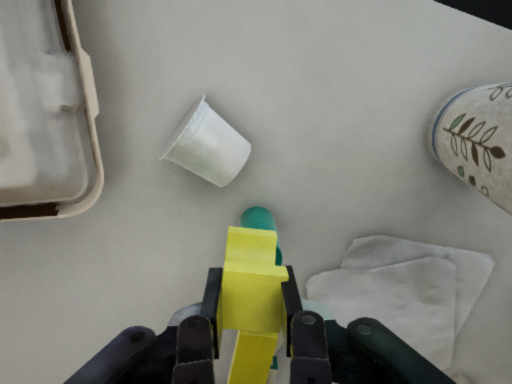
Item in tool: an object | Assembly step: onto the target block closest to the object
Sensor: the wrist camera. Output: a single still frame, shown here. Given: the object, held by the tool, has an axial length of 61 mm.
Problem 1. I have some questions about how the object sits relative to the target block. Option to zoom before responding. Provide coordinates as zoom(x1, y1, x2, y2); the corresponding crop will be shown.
zoom(120, 184, 320, 384)
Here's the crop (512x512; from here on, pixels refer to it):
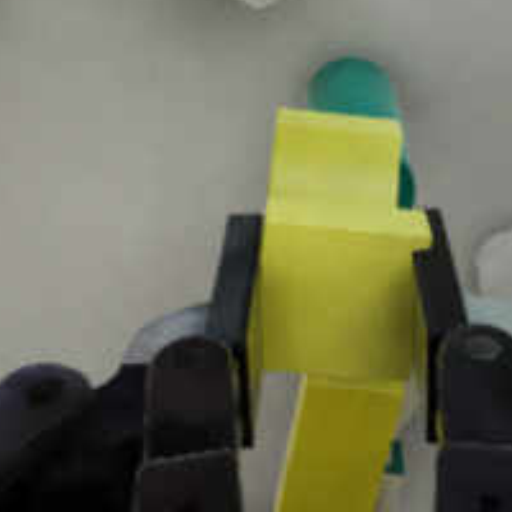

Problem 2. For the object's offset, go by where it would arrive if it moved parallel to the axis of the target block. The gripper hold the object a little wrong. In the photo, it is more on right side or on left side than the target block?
Left side

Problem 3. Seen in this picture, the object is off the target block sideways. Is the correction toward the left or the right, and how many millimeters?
Toward the right, 6.4 mm

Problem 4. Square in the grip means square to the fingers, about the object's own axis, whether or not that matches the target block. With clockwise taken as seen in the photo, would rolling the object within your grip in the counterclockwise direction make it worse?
No

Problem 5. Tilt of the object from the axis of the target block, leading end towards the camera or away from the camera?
Away

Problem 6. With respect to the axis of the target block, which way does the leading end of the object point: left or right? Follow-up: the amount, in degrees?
1 degree left

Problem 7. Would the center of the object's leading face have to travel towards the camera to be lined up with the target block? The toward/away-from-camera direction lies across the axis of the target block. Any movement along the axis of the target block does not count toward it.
No

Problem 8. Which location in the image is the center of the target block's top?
(359, 195)

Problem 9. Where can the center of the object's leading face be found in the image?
(331, 170)

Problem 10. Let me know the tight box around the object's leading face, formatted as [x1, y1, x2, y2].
[265, 106, 399, 231]

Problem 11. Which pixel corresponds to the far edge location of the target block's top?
(361, 245)

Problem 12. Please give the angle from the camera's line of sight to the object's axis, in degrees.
22

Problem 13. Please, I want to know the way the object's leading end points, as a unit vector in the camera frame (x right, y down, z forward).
[-0.04, -0.22, 0.97]

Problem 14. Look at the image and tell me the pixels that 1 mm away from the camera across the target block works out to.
3.6

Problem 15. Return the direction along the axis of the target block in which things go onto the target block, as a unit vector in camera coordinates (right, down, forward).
[-0.03, -0.31, 0.95]

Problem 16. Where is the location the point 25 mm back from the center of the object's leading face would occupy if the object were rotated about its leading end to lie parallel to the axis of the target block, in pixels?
(332, 225)

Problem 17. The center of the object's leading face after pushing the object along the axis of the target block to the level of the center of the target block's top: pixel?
(331, 166)

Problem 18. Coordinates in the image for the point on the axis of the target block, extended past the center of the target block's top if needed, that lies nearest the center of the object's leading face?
(359, 199)
